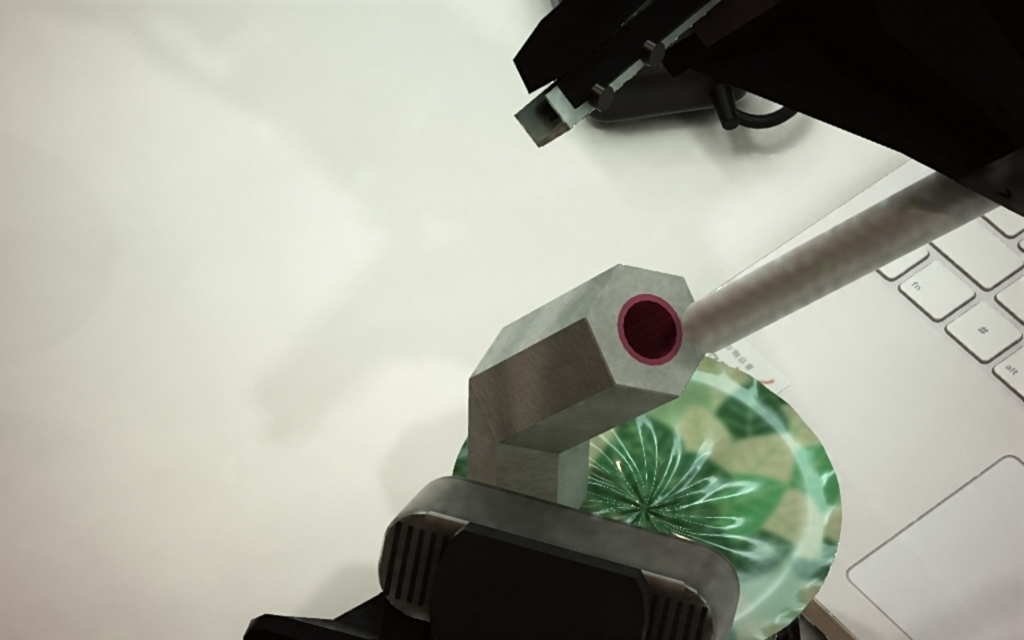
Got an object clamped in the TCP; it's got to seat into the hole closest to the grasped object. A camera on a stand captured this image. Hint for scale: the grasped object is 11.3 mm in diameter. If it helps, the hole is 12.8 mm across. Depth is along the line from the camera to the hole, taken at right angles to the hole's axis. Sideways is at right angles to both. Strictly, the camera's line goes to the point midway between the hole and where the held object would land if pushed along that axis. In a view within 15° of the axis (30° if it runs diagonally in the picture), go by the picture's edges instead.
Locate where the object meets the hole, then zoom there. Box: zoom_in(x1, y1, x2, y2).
zoom_in(570, 220, 800, 450)
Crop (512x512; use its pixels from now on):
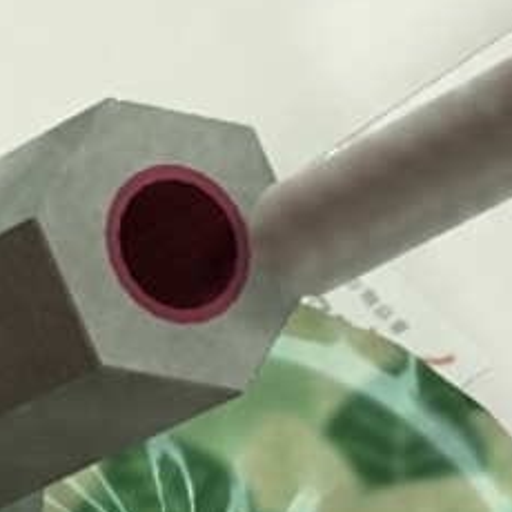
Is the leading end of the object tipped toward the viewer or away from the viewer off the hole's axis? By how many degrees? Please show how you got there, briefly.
If it were straight, the object would be seen about 33° from end-on
It's seen about 34° from end-on
Its tail end leans 34 - 33 = 1° away from the viewer, so its leading end points toward the viewer
So: 1° toward
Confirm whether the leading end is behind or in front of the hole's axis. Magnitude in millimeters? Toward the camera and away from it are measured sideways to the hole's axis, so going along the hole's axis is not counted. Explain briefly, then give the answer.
Leading end at [301, 238], hole at [178, 244]
Gap along the axis ≈ 17.8 mm
Pushed straight in, it lands at [210, 284]
Its miss has a component of 10.2 px away from the viewer
Scale that way ≈ 8.85 px/mm
Offset = 10.2 / 8.85 = 1.2 mm
So: 1.2 mm behind
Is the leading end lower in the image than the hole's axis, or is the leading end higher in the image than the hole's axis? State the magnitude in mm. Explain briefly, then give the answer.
Leading end at [301, 238], hole at [178, 244]
Gap along the axis ≈ 17.8 mm
Pushed straight in, it lands at [210, 284]
Its miss has a component of 50.0 px toward the bottom of the picture
Scale that way ≈ 10.47 px/mm
Offset = 50.0 / 10.47 = 4.8 mm
So: 4.8 mm lower
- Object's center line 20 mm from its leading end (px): [410, 181]
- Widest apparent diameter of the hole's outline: 135 px
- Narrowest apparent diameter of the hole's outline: 114 px
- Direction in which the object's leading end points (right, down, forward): [-0.45, 0.27, 0.85]
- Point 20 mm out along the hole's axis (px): [280, 192]
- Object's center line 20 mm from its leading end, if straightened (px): [408, 185]
